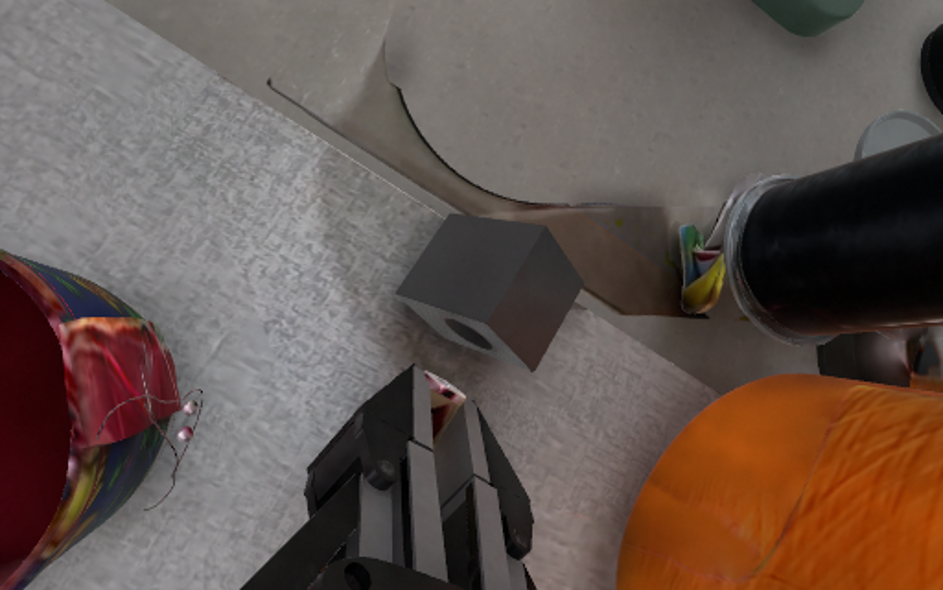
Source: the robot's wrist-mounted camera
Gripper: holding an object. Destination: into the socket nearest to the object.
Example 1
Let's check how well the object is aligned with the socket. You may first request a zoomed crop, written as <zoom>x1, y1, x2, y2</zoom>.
<zoom>370, 250, 560, 440</zoom>
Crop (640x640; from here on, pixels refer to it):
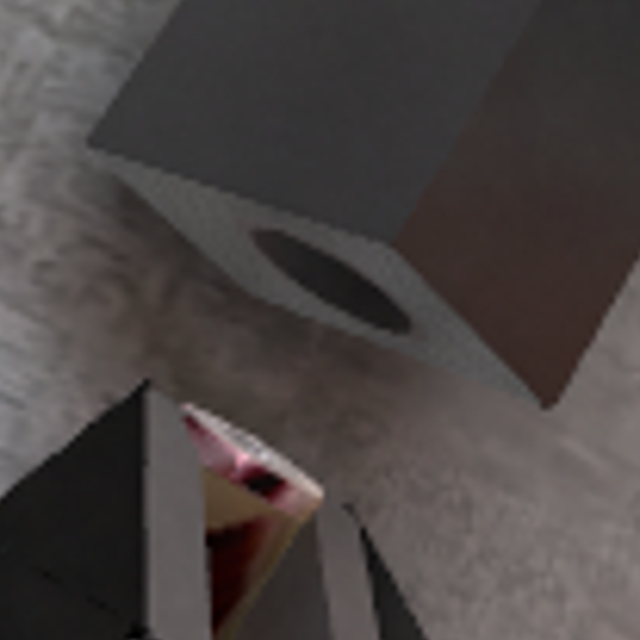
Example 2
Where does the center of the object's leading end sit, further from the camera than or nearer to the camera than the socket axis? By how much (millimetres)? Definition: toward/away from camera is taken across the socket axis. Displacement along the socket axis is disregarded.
Unclear from this view: probably between 10 mm nearer and 3 mm further. I'd look again from closer, or from another side.
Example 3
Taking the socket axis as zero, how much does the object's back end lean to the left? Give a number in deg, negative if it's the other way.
0
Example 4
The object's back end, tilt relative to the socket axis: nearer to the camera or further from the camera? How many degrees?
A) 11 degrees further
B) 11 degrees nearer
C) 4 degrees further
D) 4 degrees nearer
A
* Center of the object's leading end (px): [250, 443]
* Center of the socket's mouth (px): [330, 280]
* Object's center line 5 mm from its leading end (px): [223, 487]
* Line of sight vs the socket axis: 78 degrees
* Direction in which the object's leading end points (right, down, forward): [0.53, -0.85, 0.08]
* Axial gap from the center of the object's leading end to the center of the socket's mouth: 19 mm
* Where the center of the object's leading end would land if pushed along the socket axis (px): [348, 283]
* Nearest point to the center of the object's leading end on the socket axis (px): [232, 437]
